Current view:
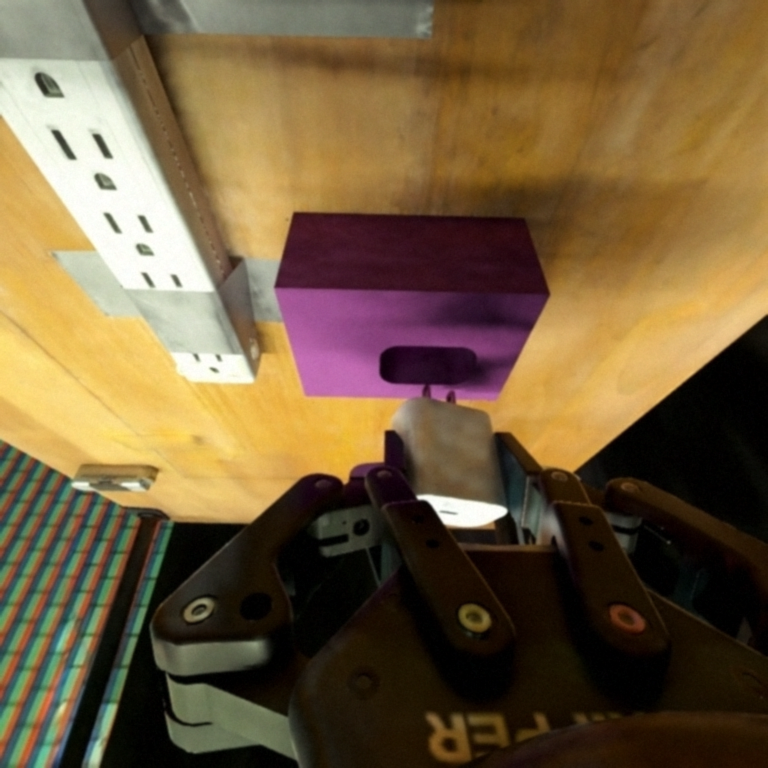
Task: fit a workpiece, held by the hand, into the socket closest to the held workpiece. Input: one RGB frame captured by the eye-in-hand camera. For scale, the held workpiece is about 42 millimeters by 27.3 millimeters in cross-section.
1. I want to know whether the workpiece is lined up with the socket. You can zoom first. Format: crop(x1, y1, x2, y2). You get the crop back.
crop(290, 330, 540, 580)
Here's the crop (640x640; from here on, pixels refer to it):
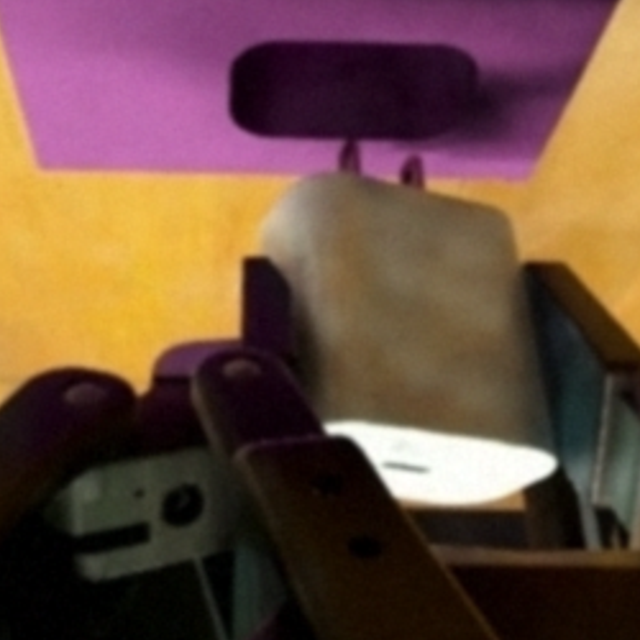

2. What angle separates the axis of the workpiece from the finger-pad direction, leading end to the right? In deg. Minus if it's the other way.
1

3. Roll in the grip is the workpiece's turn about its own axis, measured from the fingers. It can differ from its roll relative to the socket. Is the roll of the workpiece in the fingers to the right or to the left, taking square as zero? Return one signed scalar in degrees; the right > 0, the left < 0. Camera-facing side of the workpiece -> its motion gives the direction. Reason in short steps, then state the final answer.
Across its leading end, its midline runs from [344, 143] to [413, 160]
Square in the fingers, that would run from [340, 151] to [417, 153]
So it's rolled about 20° to the right
=> 20

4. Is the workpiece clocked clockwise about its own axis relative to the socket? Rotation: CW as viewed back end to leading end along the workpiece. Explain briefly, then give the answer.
Across its leading end, its midline runs from [344, 143] to [413, 160]
Matched to the socket, that would run from [340, 151] to [417, 153]
So it's rolled about 20° clockwise
=> yes

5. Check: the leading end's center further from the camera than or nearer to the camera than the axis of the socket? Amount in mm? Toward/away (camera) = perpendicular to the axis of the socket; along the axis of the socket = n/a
2.0 mm further

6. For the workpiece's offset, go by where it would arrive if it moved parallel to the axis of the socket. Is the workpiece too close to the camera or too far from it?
Too far

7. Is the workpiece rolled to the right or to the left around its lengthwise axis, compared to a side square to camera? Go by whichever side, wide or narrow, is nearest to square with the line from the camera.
right
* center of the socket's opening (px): [349, 94]
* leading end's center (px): [379, 152]
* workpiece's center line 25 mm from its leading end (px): [389, 273]
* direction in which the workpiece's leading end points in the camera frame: [0.02, -0.81, 0.59]
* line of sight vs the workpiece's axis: 55°
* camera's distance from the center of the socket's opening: 18.5 cm
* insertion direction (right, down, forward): [0.01, -0.83, 0.56]

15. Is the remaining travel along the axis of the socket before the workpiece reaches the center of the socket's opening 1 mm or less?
no
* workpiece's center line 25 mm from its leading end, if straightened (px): [389, 275]
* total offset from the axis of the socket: 5.1 mm
